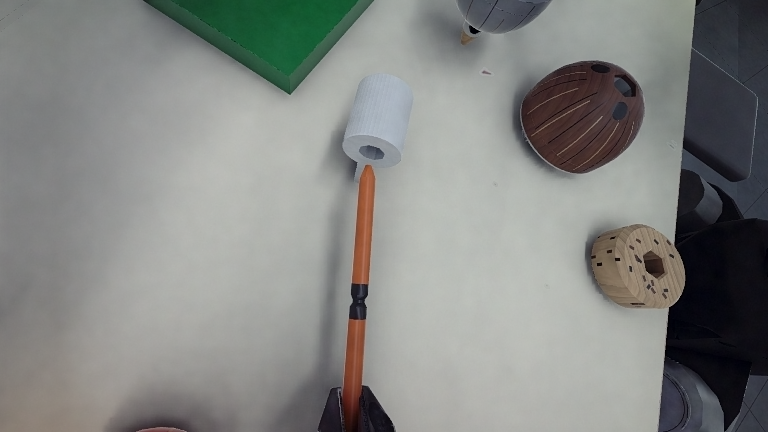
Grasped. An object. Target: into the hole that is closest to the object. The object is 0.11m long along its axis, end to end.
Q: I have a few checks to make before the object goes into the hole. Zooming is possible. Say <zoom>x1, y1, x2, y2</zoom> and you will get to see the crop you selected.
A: <zoom>300, 90, 440, 230</zoom>
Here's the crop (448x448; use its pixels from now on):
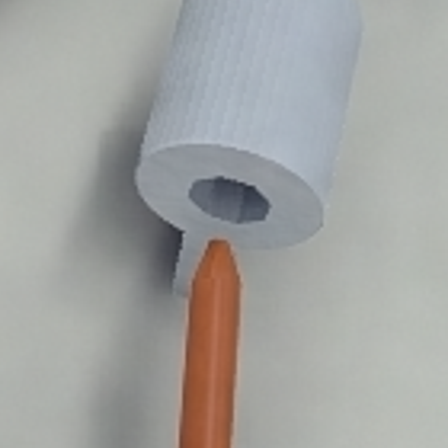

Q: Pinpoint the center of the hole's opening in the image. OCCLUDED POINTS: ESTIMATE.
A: (229,201)

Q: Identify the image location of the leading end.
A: (218,242)

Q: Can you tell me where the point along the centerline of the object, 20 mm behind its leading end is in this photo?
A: (208,390)

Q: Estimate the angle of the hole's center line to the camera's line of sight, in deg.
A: 60°

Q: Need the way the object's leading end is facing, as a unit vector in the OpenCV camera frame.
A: [0.06, -0.98, 0.20]

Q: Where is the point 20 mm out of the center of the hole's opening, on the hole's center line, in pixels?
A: (198,329)

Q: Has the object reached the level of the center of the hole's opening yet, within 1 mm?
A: no

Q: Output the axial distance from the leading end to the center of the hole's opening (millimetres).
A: 10 mm

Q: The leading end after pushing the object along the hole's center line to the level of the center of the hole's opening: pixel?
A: (234,177)

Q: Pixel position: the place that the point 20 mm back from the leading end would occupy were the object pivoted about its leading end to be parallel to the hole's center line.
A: (185,382)

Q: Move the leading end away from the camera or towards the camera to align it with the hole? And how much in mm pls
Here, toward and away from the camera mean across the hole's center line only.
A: away, 6 mm

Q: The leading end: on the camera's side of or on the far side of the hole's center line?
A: camera's side

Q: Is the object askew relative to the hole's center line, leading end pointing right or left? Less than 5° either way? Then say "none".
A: left

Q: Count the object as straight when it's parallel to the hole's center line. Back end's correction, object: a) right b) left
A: b
